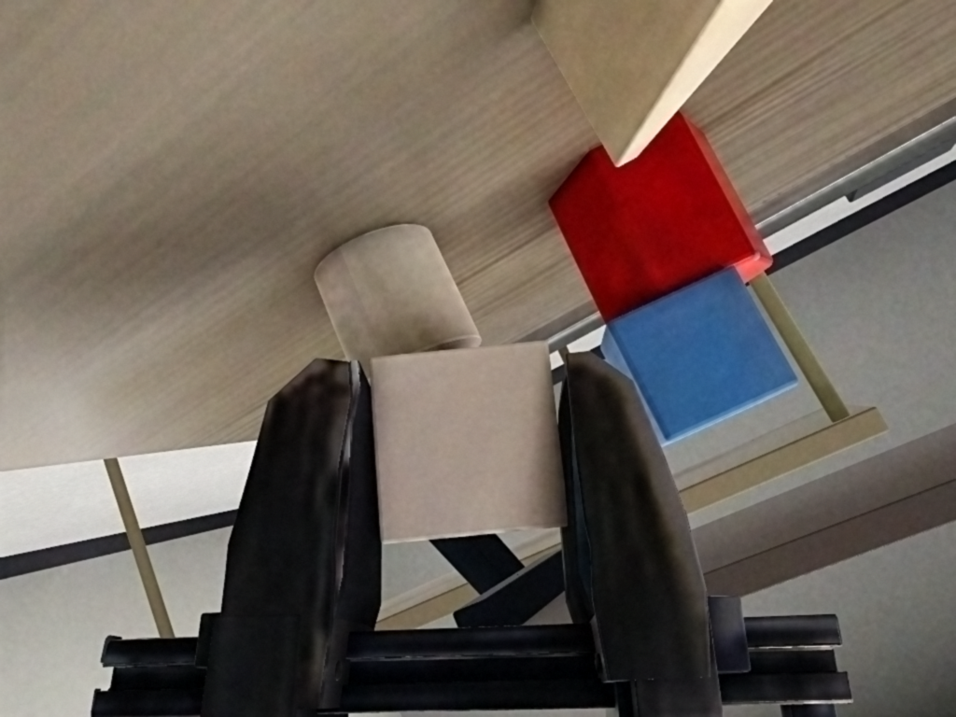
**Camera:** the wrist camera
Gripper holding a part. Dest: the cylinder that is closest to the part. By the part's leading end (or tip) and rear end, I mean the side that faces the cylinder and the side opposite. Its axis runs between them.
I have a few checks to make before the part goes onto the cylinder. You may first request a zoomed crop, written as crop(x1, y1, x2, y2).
crop(210, 230, 610, 630)
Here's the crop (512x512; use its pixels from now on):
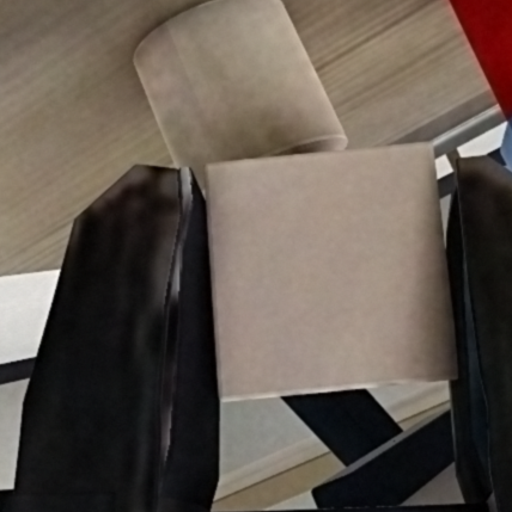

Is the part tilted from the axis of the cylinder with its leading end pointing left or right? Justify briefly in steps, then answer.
Leading end at [328, 198]
20 mm back along its center line: [340, 326]
If it were straight, that would be at [381, 316]
The difference has a component of 41.8 px left
At about 6.61 px/mm, that's 41.8 / 6.61 = 6.3 mm
Its rear end leans asin(6.3 / 20) = 18° that way, so its leading end points right
Answer: Right

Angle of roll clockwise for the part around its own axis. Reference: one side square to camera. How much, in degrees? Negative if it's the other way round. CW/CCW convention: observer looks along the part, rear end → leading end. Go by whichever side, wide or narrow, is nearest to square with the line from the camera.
-1

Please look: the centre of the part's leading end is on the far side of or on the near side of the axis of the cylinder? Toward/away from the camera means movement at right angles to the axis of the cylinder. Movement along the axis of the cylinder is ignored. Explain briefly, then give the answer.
Leading end at [328, 198], cylinder at [272, 176]
Gap along the axis ≈ 11.6 mm
Pushed straight on, it lands at [299, 132]
Its miss has a component of 29.1 px to the near side
Scale that way ≈ 1.46 px/mm
Offset = 29.1 / 1.46 = 19.9 mm
Answer: Near side

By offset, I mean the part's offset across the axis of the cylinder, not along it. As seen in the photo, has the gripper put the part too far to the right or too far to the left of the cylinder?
It has put it too far to the right.

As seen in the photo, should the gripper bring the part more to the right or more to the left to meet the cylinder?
It should bring it more to the left.

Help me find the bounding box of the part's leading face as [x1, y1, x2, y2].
[201, 140, 434, 236]

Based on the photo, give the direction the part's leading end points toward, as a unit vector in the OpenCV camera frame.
[-0.09, -0.97, 0.22]

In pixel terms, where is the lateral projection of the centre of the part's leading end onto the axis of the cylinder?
[297, 234]
